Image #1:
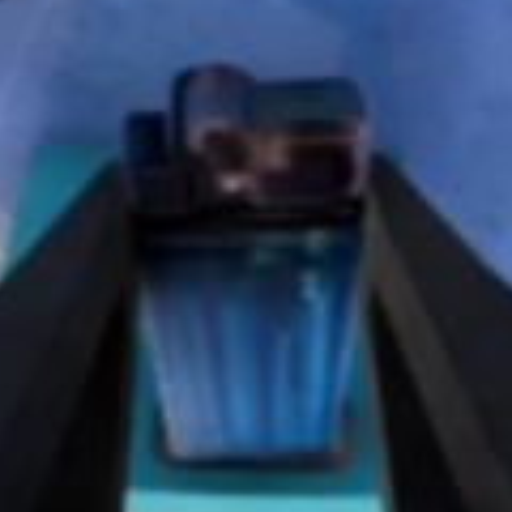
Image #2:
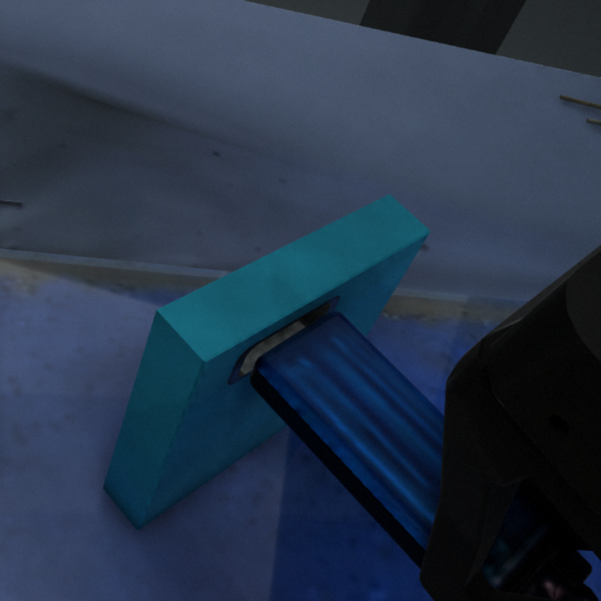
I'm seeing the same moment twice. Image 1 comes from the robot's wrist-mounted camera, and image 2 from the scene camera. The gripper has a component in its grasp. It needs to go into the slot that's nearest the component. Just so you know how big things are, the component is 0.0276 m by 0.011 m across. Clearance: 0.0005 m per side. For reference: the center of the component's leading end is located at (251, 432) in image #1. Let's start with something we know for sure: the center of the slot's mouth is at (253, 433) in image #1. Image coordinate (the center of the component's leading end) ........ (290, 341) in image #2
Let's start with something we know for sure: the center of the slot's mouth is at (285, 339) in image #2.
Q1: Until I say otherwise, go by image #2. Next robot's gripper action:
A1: Turn the component 5.4 degrees clockwise, as seen from its back end. Then push it straight in.
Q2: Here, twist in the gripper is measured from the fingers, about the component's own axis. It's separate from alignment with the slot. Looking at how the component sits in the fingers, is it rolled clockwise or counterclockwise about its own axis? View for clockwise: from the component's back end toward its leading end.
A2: counterclockwise
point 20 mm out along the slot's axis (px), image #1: (251, 383)
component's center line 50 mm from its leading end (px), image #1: (248, 281)
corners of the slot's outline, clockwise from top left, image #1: (172, 400), (337, 404), (338, 465), (166, 460)
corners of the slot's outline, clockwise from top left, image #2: (249, 349), (334, 299), (317, 329), (235, 380)
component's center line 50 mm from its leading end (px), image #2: (446, 503)
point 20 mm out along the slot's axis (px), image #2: (345, 400)
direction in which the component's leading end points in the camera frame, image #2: [-0.67, -0.67, 0.32]
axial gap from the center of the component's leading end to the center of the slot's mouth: 1.3 mm
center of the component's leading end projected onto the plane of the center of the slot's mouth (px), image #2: (287, 337)
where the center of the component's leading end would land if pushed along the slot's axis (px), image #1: (252, 434)
